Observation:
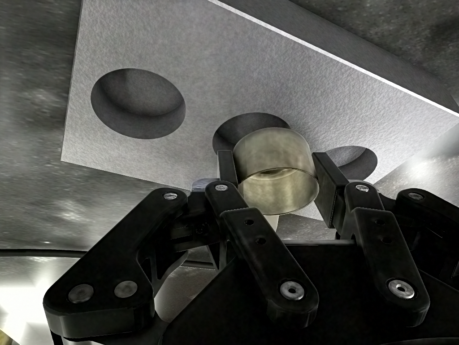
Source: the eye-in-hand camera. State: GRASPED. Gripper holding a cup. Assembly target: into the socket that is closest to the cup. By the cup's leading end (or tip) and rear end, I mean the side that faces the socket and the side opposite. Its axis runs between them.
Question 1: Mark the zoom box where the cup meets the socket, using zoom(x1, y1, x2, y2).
zoom(170, 60, 360, 250)
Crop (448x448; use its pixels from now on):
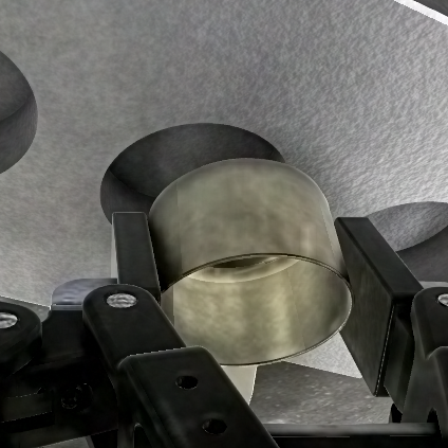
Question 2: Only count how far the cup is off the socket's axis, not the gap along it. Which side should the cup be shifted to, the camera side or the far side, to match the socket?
The camera side, 4 mm.
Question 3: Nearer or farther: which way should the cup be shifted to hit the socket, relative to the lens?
Nearer
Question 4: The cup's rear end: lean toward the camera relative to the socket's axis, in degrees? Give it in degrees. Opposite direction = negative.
-1
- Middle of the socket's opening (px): [194, 194]
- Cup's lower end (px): [234, 211]
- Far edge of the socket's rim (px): [204, 251]
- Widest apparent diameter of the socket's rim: 191 px
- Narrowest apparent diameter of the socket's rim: 128 px
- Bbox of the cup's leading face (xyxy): [152, 153, 317, 260]
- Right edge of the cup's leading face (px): [317, 200]
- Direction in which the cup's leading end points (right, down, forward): [-0.04, -0.80, 0.59]
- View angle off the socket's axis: 48°
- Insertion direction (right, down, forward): [-0.04, -0.80, 0.60]
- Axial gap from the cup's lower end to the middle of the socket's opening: 3 mm
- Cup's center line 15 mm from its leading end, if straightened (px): [242, 265]
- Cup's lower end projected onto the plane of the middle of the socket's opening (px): [232, 200]
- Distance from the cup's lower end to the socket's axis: 9 mm
